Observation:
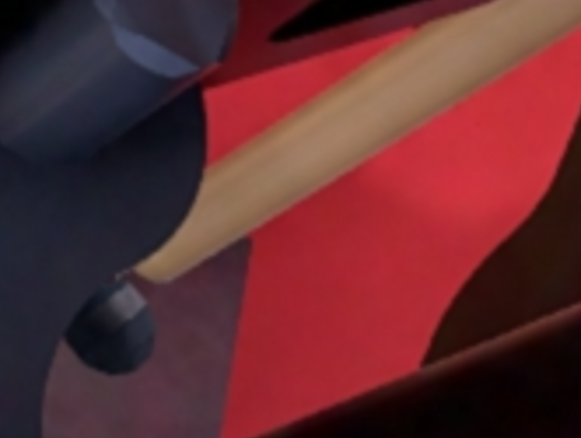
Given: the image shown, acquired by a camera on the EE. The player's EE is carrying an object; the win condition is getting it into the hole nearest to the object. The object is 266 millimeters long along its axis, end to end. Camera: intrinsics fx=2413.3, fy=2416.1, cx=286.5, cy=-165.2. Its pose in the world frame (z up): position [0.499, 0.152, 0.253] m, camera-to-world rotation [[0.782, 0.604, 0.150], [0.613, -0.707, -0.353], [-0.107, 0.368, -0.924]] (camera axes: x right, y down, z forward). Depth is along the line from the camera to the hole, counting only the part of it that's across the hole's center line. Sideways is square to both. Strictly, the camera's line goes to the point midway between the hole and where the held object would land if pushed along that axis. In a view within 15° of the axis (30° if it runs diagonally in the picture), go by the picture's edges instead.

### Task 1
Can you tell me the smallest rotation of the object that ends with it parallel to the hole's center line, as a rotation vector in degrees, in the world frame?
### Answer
[-3, -1, 4]
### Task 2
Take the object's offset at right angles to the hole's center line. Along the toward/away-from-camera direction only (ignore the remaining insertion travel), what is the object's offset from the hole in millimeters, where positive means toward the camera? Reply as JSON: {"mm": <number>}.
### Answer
{"mm": -7.1}
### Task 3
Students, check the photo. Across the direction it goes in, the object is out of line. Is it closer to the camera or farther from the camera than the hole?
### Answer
Farther
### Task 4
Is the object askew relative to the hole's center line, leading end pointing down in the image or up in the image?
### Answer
Up
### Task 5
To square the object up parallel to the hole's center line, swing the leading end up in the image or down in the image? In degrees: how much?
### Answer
Down, 4 degrees
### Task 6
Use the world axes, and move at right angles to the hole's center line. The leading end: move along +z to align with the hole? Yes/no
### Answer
Yes
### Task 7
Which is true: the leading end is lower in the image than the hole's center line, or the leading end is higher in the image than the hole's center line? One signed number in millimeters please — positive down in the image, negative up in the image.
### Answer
-2.7
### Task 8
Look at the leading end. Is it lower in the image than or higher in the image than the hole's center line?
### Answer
Higher
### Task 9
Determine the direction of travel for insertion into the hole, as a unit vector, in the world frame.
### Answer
[0.00, -0.93, -0.36]
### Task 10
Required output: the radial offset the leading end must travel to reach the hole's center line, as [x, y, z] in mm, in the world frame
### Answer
[0.1, -2.8, 7.1]
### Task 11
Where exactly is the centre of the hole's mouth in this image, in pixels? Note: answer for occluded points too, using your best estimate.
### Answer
[107, 322]
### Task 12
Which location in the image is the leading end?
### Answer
[150, 249]
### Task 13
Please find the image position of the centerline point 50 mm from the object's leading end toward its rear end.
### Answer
[490, 32]
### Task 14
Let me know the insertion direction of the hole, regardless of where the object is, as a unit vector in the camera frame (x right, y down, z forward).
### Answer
[-0.53, 0.53, 0.66]
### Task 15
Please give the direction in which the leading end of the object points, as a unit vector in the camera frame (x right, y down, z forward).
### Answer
[-0.57, 0.46, 0.68]
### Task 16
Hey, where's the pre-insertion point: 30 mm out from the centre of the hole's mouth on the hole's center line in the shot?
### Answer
[283, 180]
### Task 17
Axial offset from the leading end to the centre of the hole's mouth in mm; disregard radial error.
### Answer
2.5 mm
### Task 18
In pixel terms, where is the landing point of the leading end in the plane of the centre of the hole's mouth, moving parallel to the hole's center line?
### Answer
[137, 260]
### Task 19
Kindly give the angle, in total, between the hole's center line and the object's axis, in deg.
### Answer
5 degrees
